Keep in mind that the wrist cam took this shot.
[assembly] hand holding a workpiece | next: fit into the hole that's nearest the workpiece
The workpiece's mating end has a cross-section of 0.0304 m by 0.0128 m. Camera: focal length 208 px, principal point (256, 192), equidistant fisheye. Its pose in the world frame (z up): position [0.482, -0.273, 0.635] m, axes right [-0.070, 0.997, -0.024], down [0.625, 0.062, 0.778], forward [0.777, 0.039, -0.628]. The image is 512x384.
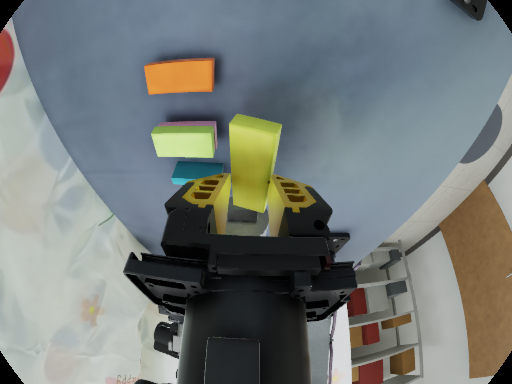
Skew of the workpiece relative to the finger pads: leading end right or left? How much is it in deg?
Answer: 0°
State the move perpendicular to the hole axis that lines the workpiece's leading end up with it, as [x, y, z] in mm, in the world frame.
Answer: [0.0, -8.0, 0.4]
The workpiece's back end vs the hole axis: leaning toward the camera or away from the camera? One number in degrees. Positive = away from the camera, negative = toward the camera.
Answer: -4
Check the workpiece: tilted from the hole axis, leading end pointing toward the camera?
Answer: No
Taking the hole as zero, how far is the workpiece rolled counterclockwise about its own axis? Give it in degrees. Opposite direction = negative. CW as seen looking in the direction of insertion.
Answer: -16
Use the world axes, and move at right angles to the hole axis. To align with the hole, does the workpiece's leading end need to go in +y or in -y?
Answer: -y
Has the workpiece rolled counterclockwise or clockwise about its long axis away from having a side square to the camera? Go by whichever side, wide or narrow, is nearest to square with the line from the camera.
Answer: Clockwise
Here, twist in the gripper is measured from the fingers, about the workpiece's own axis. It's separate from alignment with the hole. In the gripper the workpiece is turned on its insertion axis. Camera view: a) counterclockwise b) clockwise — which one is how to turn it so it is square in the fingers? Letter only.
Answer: a
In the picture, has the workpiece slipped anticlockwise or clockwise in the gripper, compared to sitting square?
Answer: clockwise
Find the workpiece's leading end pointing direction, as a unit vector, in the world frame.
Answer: [1.00, 0.01, -0.07]
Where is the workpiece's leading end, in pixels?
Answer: (250, 204)
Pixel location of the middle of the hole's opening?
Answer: (241, 216)
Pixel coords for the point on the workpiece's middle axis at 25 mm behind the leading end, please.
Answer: (251, 189)
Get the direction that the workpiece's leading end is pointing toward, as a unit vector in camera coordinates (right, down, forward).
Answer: [-0.06, 0.57, 0.82]
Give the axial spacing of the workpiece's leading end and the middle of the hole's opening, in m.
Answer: 0.0217
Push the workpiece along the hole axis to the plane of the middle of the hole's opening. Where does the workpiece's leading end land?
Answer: (249, 216)
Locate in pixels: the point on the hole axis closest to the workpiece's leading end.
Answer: (241, 204)
